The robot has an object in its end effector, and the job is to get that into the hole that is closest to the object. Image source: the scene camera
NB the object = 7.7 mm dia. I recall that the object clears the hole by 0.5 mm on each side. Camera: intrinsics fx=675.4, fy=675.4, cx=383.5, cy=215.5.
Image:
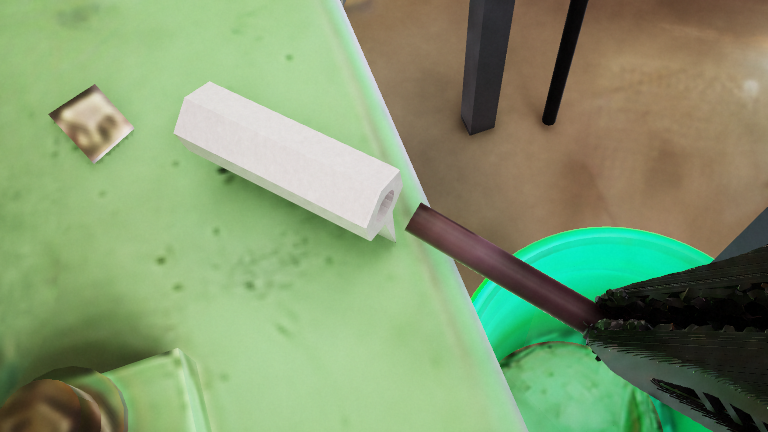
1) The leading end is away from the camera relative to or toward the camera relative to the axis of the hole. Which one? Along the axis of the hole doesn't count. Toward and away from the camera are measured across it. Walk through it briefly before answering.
Leading end at (412, 216), hole at (385, 206)
Gap along the axis ≈ 7.5 mm
Pushed straight in, it lands at (384, 202)
Its miss has a component of 2.4 px toward the camera
Scale that way ≈ 1.12 px/mm
Offset = 2.4 / 1.12 = 2.1 mm
So: toward
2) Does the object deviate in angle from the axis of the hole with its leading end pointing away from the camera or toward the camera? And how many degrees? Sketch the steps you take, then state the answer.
If it were straight, the object would be seen about 77° from end-on
It's seen about 88° from end-on
Its back end leans 88 - 77 = 11° away from the camera, so its leading end points toward the camera
So: 11 degrees toward
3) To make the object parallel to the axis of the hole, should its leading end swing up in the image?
no
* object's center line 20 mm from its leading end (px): (488, 260)
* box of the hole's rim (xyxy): [376, 189, 394, 222]
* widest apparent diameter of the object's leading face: 33 px
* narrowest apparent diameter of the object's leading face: 1 px
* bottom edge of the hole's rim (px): (377, 222)
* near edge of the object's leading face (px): (411, 216)
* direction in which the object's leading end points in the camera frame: [-0.86, -0.50, 0.07]
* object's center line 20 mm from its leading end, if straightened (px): (491, 254)
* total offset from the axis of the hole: 2.2 mm
